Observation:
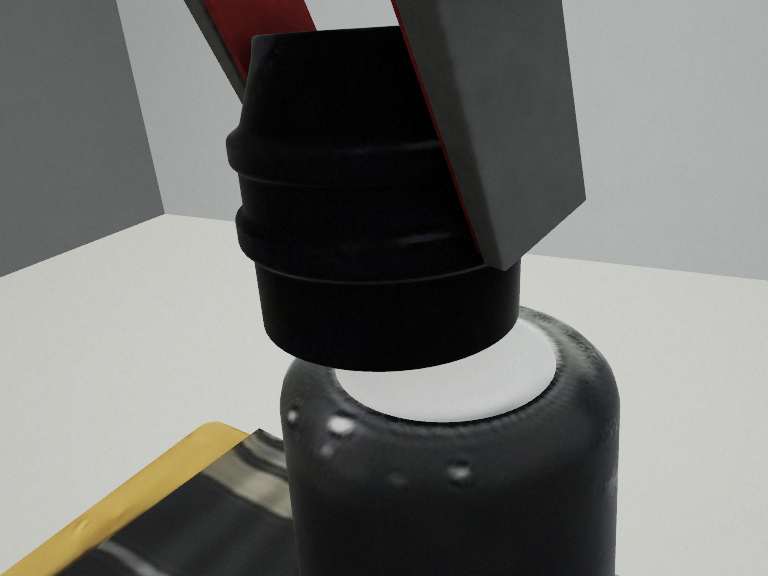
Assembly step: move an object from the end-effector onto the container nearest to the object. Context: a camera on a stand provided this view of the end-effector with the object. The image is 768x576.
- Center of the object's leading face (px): (390, 308)
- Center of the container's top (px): (441, 354)
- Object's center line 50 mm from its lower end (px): (377, 86)
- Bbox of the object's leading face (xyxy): [263, 263, 518, 373]
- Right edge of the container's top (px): (585, 346)
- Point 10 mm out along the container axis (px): (440, 315)
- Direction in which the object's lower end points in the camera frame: [0.06, 0.92, 0.39]
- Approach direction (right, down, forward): [0.07, 0.91, 0.41]
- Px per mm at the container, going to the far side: 2.2
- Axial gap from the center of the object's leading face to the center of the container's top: 9 mm
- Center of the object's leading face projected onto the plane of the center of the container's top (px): (393, 342)
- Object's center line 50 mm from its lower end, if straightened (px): (374, 87)
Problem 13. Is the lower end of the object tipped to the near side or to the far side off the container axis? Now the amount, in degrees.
Near side, 1°
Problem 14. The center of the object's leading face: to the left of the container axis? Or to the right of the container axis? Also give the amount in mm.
Left, 11 mm
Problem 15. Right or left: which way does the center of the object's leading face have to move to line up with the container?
Right
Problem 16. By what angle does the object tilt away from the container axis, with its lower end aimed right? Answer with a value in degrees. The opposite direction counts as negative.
-1
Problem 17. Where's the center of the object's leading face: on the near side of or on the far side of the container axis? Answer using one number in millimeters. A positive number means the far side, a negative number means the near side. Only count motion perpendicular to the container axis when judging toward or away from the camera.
7
